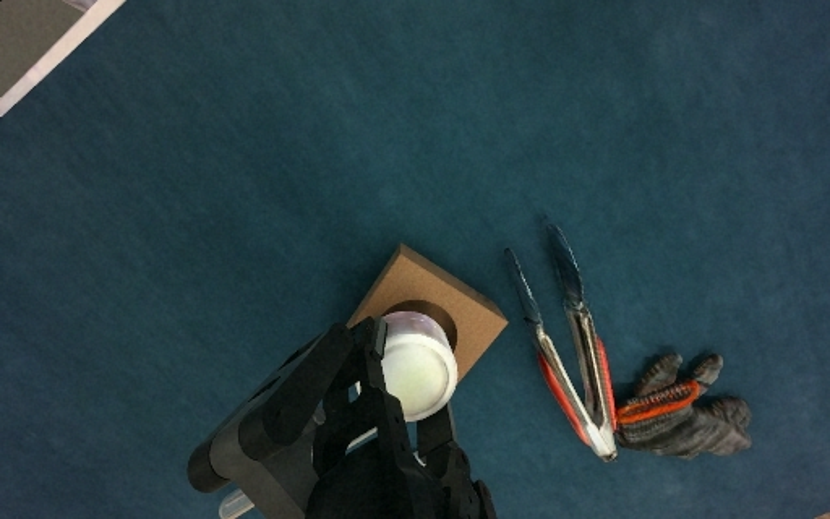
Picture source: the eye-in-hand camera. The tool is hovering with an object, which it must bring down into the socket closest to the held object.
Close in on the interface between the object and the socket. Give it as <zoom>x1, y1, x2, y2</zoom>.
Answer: <zoom>290, 260, 490, 460</zoom>
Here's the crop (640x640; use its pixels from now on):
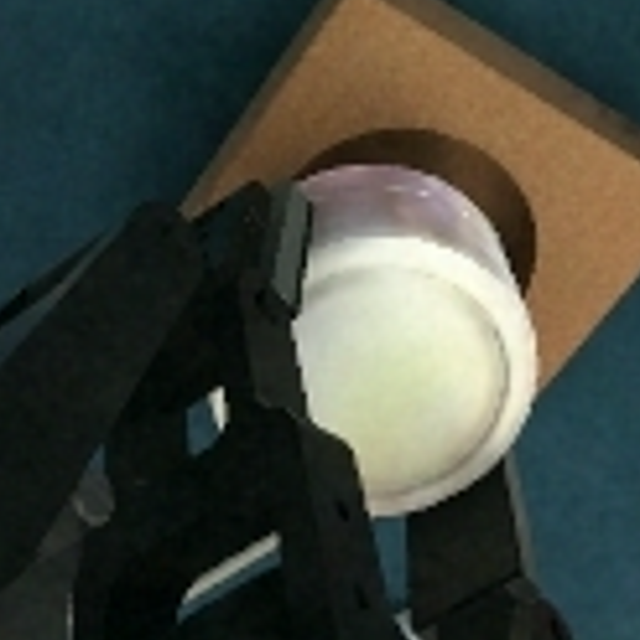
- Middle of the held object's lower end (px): (367, 290)
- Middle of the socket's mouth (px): (402, 251)
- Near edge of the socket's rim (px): (400, 127)
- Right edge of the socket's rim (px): (537, 248)
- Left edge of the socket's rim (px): (266, 255)
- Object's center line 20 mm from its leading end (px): (372, 348)
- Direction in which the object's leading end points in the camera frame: [-0.09, -0.23, 0.97]
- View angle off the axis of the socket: 32 deg
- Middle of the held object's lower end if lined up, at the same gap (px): (403, 278)
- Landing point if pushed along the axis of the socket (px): (367, 263)

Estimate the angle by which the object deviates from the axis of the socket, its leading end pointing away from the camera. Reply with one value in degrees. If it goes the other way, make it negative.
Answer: +2

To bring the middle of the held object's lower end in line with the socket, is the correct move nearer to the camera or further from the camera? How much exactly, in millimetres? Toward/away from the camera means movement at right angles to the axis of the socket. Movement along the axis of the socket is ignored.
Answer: 2.7 mm nearer
